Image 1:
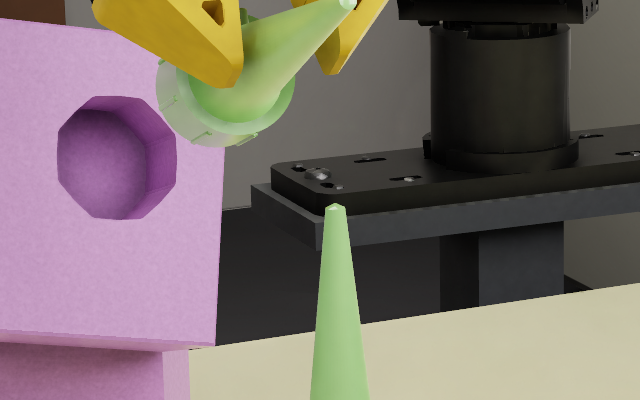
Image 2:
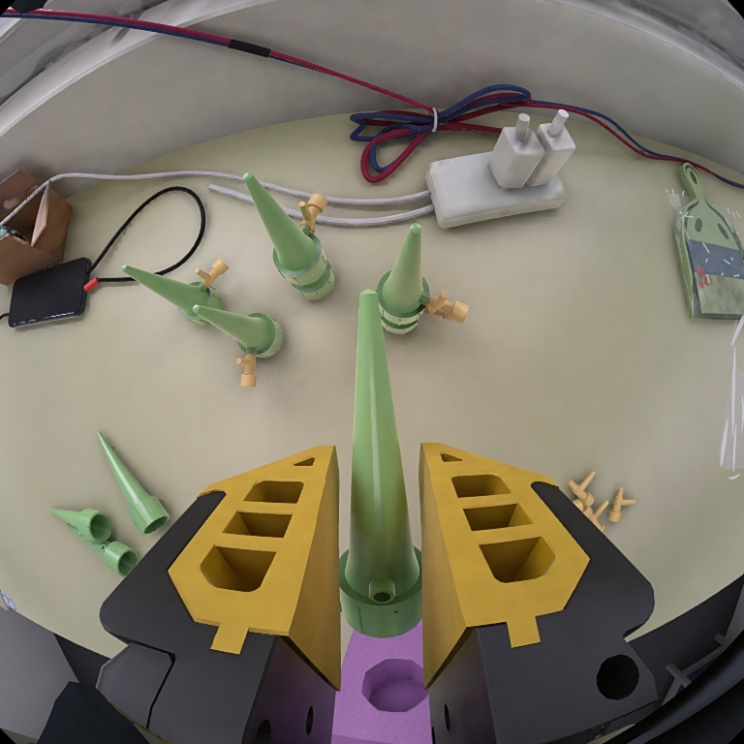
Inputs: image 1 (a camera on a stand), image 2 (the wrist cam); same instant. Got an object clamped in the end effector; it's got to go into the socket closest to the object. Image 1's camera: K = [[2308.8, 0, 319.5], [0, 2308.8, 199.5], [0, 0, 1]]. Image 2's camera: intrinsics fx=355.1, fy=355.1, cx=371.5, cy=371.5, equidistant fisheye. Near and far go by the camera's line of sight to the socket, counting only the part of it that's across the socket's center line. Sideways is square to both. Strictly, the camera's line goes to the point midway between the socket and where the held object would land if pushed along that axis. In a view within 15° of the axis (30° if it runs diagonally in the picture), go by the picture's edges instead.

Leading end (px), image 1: (213, 88)
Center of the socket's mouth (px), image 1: (117, 157)
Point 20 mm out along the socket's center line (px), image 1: (138, 149)
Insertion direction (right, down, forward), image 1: [-0.37, 0.09, 0.93]
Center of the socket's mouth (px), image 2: (395, 684)
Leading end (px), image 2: (383, 604)
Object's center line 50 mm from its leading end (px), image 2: (379, 497)
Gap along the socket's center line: 89 mm
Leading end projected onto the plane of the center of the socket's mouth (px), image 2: (397, 696)
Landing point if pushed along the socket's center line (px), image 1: (112, 131)

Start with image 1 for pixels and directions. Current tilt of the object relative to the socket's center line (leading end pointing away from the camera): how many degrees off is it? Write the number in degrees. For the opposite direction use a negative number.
2

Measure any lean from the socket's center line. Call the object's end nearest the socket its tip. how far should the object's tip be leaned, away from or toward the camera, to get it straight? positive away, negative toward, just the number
-2°

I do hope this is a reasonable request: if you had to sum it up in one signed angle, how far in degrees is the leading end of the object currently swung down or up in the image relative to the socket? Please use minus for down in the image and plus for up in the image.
-3°

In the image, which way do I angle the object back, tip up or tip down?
Tip up

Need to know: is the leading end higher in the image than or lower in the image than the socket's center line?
Higher

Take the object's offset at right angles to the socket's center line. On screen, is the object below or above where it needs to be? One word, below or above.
above

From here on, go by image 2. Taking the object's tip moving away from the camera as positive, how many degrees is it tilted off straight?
3°

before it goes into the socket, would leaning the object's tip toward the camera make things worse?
no
